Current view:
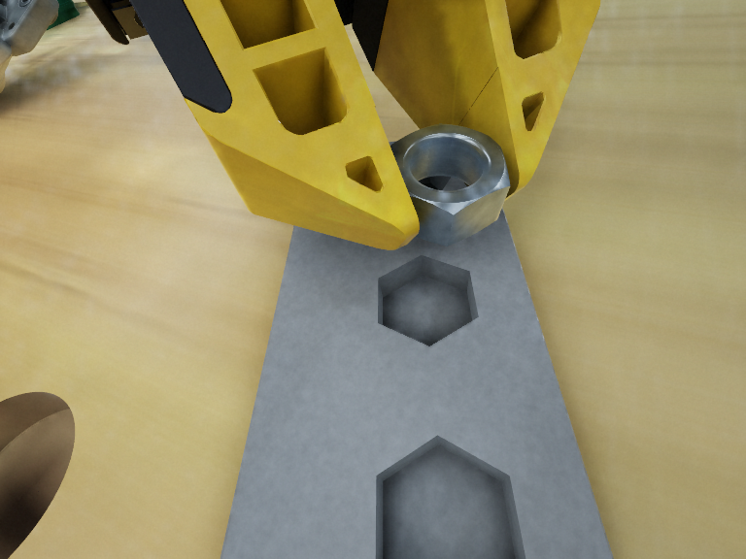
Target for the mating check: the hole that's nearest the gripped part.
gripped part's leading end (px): x=440, y=202
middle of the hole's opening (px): x=425, y=296
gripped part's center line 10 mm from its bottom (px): x=445, y=166
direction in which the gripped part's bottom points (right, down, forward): [0.07, 0.50, 0.86]
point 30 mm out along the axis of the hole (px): x=420, y=204
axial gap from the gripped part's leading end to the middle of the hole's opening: 20 mm
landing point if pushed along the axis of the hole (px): x=439, y=259
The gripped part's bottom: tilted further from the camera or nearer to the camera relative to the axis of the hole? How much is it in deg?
6° further
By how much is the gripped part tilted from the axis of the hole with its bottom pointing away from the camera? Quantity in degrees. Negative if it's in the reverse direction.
6
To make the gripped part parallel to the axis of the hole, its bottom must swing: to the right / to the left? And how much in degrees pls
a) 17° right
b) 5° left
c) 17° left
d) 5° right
d
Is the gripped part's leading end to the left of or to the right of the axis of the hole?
right
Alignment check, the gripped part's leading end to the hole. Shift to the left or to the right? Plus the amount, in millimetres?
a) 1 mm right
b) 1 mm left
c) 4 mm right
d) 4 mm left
d
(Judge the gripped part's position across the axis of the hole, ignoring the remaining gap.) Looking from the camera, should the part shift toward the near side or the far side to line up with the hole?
Near side
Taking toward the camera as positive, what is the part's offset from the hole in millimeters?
-12 mm
